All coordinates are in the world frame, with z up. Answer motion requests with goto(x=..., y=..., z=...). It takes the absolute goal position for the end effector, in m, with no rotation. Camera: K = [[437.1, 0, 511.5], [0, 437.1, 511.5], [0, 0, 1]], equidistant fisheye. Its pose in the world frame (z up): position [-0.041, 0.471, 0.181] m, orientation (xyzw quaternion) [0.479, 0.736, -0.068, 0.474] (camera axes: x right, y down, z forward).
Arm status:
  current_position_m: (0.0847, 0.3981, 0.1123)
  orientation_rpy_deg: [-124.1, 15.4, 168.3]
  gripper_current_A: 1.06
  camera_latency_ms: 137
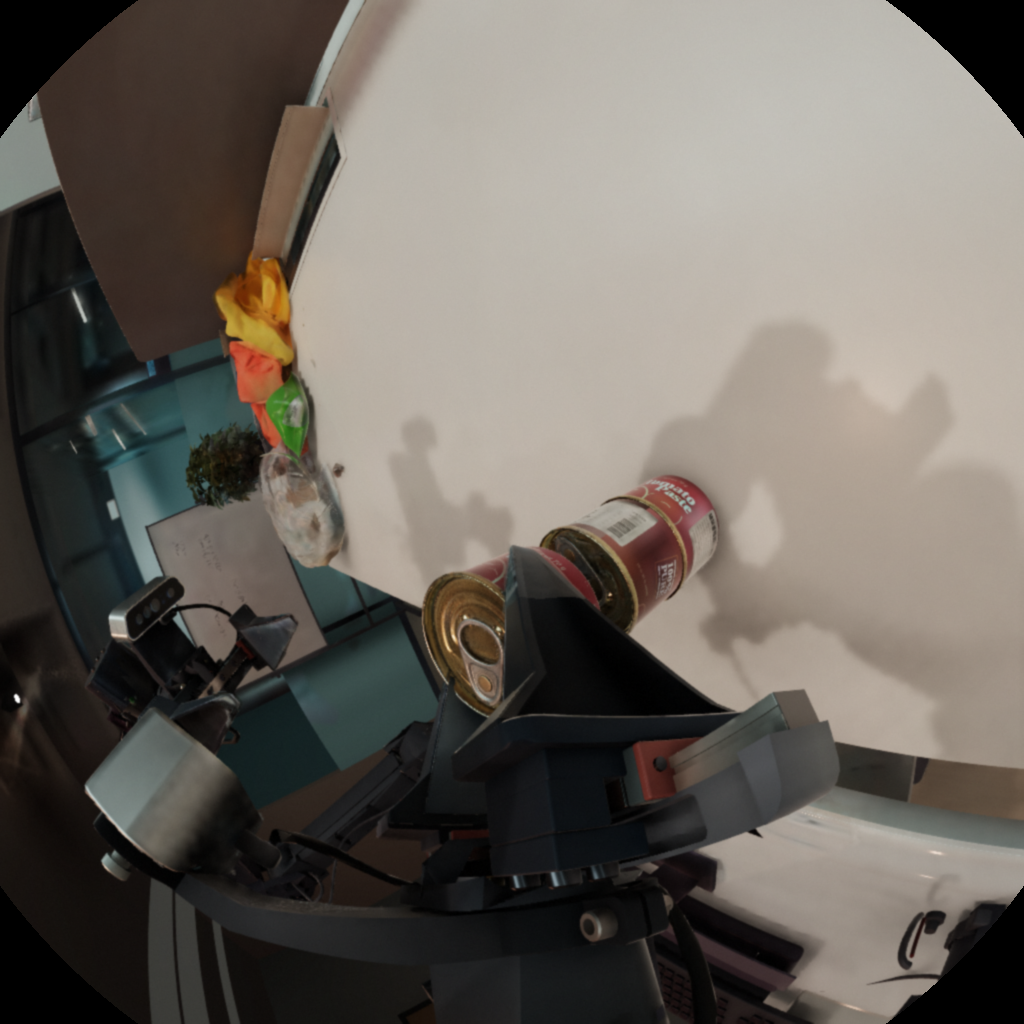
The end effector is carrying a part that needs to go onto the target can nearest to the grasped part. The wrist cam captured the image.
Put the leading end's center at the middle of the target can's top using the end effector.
goto(x=0.0850, y=0.3985, z=0.0927)

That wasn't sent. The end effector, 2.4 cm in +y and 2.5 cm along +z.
goto(x=0.0847, y=0.4221, z=0.1373)
